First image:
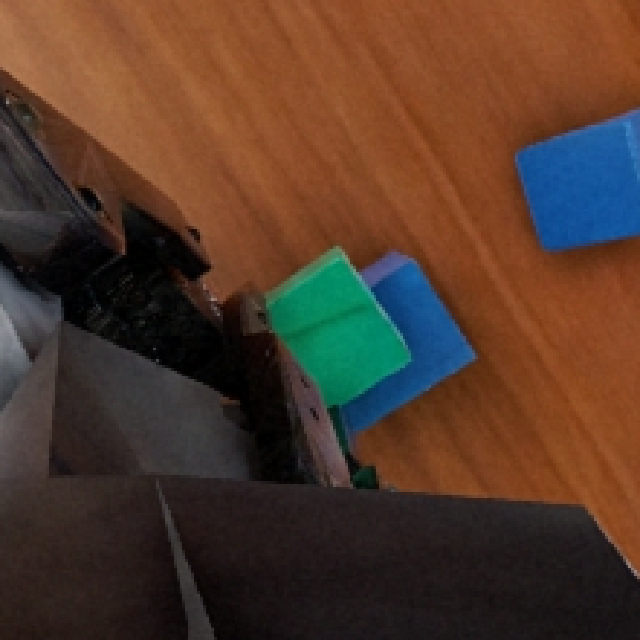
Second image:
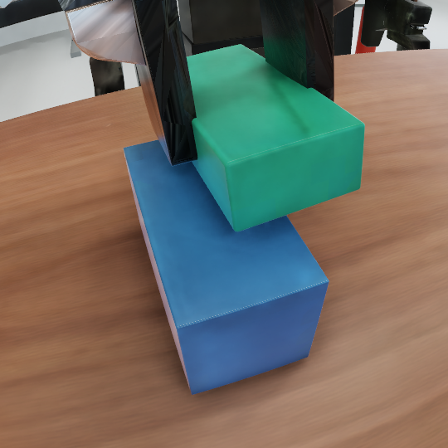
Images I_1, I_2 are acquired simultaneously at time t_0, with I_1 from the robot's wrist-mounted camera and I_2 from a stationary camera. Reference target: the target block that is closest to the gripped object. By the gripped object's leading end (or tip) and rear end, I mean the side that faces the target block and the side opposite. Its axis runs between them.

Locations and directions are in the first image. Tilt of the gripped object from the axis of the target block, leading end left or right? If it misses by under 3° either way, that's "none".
none

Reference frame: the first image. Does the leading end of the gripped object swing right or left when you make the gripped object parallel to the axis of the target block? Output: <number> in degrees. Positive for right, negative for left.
-1
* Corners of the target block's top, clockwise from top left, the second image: (121,146), (224,123), (332,281), (174,330)
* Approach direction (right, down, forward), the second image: [0.07, 0.72, 0.69]
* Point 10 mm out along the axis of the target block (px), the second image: (203,162)
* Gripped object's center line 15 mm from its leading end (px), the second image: (235,85)
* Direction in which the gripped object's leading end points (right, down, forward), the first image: [0.05, -0.27, 0.96]
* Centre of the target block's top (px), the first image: (340,376)
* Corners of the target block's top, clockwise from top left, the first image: (204,393), (413,256), (479,358), (272,489)
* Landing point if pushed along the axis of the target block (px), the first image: (265,360)

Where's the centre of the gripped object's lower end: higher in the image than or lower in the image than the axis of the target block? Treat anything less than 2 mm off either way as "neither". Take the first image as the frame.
Higher
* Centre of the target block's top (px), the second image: (206,200)
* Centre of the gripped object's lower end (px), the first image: (265,364)

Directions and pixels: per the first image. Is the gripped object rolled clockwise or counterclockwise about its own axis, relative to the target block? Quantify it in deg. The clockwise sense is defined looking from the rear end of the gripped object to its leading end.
Counterclockwise, 1°
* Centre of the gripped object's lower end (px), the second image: (242,142)
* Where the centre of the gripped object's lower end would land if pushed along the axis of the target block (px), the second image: (242,156)
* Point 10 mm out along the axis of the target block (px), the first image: (344,386)

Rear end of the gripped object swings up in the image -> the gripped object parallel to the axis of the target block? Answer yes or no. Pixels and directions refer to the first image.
Yes

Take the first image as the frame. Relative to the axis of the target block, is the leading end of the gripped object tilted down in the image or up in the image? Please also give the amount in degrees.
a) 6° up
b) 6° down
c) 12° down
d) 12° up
a
